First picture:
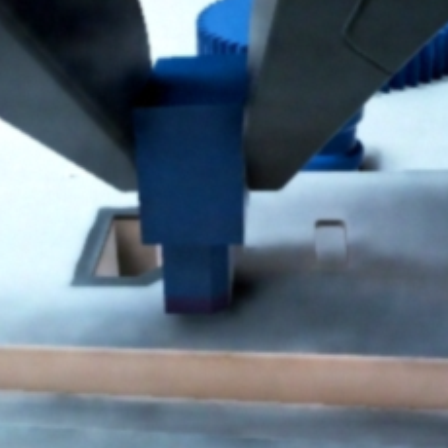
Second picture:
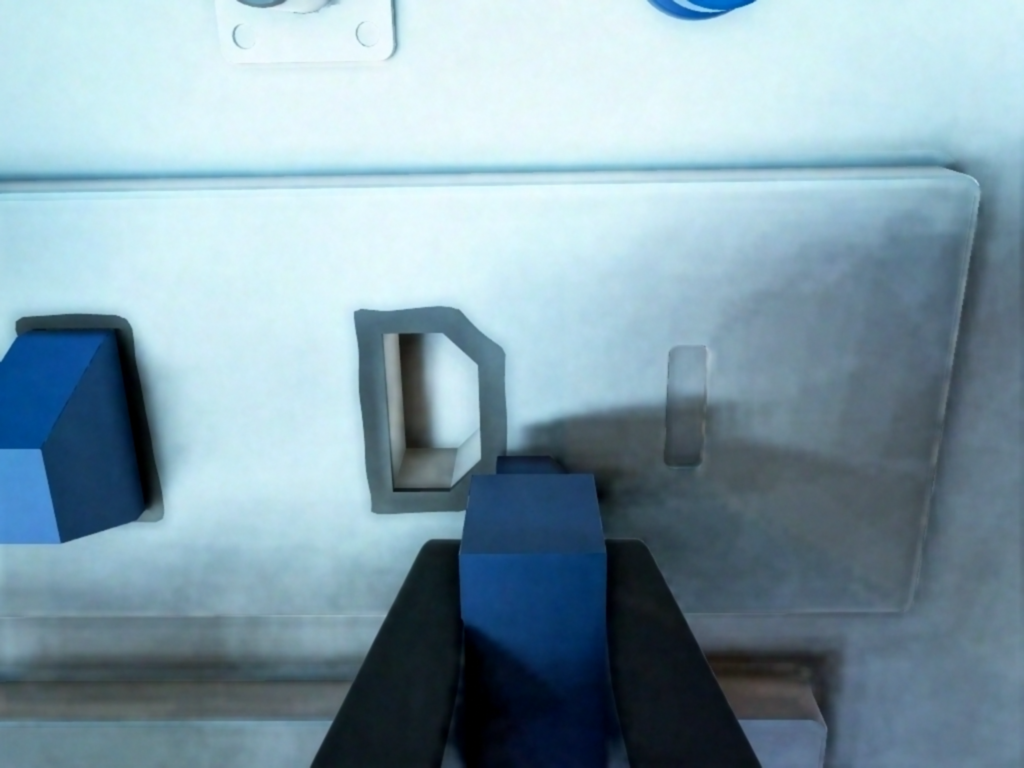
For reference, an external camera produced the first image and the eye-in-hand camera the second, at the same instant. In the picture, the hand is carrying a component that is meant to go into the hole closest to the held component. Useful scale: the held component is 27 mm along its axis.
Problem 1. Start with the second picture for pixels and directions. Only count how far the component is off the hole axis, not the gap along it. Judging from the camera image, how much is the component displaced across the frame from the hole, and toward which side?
12 mm toward the right
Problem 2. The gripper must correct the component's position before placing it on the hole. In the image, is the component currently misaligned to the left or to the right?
To the right
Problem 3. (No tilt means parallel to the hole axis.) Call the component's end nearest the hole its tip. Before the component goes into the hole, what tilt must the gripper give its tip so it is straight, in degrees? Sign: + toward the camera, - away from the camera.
+4°
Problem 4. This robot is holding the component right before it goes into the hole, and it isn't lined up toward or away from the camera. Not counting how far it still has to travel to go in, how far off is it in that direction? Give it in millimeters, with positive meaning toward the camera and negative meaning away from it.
-11 mm
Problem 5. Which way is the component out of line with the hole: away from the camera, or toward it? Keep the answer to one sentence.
It is out of line away from the camera.
